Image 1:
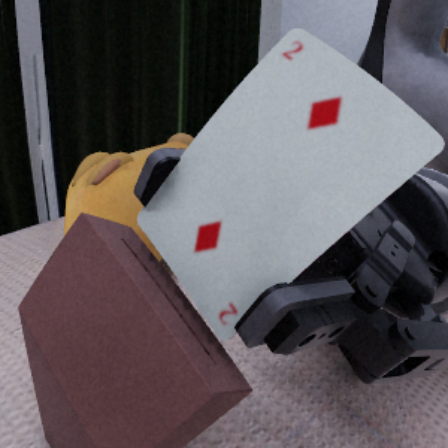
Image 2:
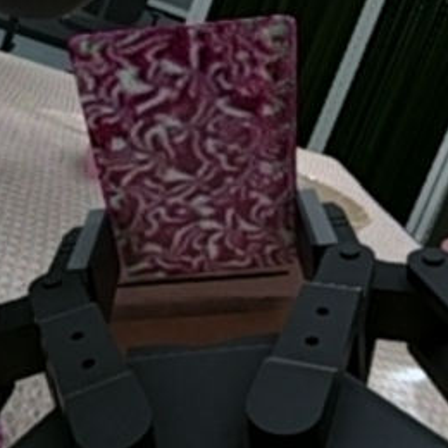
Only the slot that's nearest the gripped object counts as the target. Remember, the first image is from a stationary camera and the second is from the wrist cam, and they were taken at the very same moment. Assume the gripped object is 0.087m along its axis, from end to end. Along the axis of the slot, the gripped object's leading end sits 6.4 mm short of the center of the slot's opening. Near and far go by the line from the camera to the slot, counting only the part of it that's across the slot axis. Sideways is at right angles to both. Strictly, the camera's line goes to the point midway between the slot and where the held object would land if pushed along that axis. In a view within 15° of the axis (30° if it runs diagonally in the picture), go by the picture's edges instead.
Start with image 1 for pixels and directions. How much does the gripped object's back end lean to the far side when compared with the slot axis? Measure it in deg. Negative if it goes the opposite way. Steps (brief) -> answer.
If it were straight, the gripped object would be seen about 72° from end-on
It's seen about 64° from end-on
Its back end leans 72 - 64 = 8° to the near side, so its leading end points to the far side
=> -8
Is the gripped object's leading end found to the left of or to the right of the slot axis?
Left
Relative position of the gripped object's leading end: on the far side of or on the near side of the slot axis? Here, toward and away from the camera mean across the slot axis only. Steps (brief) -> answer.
Image 1: leading end at (176, 275), slot at (165, 294)
Image 2: leading end at (210, 271), slot at (202, 279)
Let g be the gap along the axis, d the offset away from image 1's camera, and s the offset to the right in image 1
s ≈ -1.7 mm
In image 1 it looks 7.0 mm out along the axis: 0.93 g + 0.36 d = 7.0
In image 2 it looks 2.2 mm out along the axis: 0.56 g - 0.72 d - 0.41 s = 2.2
Solving: g = 6.4 mm, d = 2.9 mm
=> Far side
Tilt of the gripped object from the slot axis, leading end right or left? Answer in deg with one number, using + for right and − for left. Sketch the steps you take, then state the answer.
Leading end at (176, 275)
50 mm back along its center line: (279, 161)
If it were straight, that would be at (284, 164)
The difference has a component of 5.7 px left
At about 3.56 px/mm, that's 5.7 / 3.56 = 1.6 mm
Its back end leans asin(1.6 / 50) = 2° that way, so its leading end points right
=> 2
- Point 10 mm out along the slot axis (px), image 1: (185, 273)
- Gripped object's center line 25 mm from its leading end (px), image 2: (203, 213)
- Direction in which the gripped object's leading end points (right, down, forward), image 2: [0.07, 0.84, 0.53]
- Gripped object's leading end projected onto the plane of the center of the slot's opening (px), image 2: (211, 282)
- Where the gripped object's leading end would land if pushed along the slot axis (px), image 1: (163, 289)
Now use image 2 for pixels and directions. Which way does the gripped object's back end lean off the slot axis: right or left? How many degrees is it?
2 deg left
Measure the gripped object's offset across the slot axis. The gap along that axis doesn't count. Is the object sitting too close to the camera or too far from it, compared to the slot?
Too close
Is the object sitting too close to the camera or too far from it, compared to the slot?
Too close
